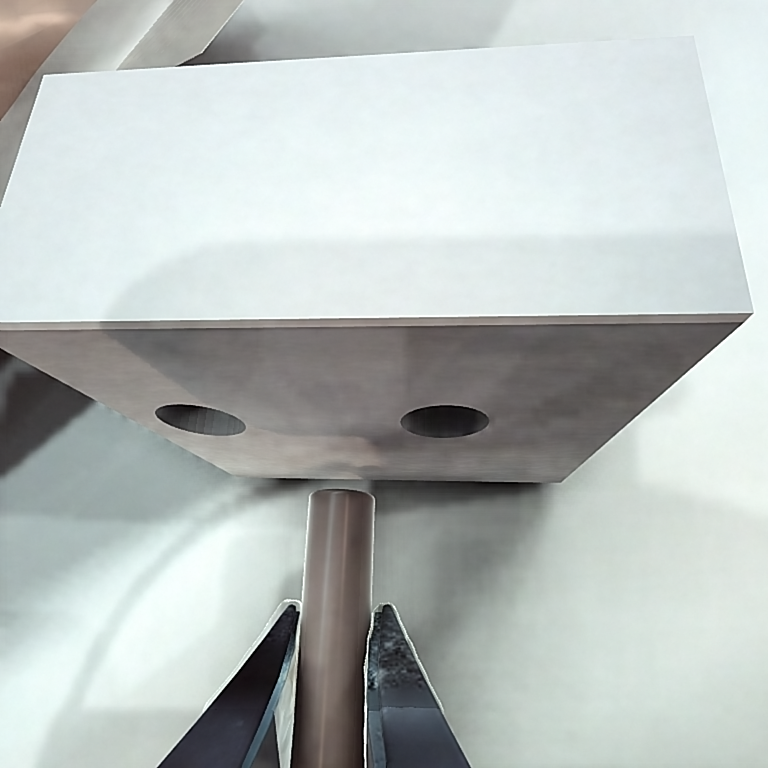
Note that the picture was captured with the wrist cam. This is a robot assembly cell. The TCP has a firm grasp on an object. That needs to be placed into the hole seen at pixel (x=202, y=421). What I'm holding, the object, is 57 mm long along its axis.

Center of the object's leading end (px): [342, 495]
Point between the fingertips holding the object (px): [338, 633]
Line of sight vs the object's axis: 81.4°
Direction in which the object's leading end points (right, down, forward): [0.02, -0.94, 0.34]
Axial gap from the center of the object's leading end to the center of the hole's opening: 9.0 mm
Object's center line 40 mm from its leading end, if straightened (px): [327, 746]
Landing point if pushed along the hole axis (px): [345, 447]
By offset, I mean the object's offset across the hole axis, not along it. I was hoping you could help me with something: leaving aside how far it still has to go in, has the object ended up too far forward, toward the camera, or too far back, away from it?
back
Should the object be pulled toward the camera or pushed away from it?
pulled
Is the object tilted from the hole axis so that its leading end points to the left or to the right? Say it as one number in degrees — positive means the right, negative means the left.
-0.6
